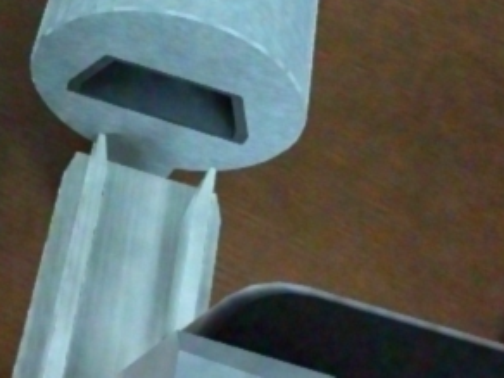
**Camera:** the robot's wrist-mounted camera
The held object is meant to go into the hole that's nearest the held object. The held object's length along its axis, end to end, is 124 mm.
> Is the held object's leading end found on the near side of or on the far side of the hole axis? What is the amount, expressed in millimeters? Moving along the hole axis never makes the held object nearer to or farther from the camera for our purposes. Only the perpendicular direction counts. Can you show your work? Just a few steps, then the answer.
Leading end at (150, 164), hole at (163, 97)
Gap along the axis ≈ 17.4 mm
Pushed straight in, it lands at (166, 86)
Its miss has a component of 10.7 px to the near side
Scale that way ≈ 2.78 px/mm
Offset = 10.7 / 2.78 = 3.8 mm
So: Near side, 3.8 mm
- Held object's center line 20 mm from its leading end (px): (130, 267)
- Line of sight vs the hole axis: 57°
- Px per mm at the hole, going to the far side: 2.7
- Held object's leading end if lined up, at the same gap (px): (147, 174)
